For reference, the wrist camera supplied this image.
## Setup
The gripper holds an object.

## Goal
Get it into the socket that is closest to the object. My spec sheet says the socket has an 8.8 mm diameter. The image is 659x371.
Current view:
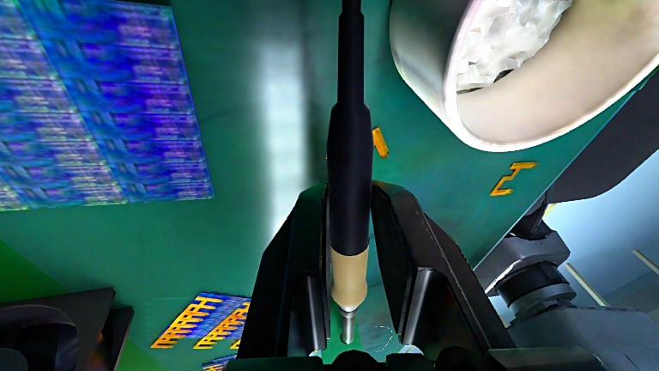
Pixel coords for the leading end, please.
(348, 343)
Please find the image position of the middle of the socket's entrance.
(345, 337)
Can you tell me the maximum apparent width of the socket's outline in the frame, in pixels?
13
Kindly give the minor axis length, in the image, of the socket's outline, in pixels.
12
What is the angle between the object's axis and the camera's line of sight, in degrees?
19
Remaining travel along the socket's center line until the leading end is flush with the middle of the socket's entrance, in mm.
2 mm
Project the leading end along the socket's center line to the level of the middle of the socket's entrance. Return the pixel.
(348, 344)
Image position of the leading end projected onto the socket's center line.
(345, 336)
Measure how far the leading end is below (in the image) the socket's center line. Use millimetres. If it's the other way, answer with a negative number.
5
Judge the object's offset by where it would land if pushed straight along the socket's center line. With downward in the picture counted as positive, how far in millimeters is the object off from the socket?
+5 mm
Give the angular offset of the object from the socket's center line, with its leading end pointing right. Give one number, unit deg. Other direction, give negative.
0
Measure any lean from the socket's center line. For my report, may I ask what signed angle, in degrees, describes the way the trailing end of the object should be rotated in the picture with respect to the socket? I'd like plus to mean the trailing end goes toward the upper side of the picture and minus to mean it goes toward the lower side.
-4°
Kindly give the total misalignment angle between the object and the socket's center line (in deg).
5
